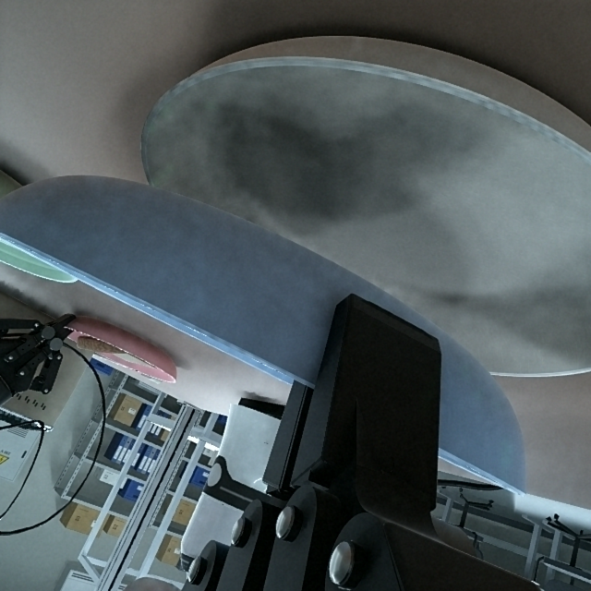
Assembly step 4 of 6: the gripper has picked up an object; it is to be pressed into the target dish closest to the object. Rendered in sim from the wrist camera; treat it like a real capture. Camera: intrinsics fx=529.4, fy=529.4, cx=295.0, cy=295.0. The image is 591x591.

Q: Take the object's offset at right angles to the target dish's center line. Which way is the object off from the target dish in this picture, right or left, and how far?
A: Left, 28.2 mm

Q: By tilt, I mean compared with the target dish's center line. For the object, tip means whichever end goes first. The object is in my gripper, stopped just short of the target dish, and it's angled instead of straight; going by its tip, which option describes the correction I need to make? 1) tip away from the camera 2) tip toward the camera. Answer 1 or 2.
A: 1

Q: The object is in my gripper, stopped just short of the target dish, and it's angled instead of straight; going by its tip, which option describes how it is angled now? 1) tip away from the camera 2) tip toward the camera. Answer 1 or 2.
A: 2

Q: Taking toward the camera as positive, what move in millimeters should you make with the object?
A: -1.6 mm

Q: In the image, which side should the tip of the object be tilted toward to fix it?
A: Left

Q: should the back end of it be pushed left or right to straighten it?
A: right
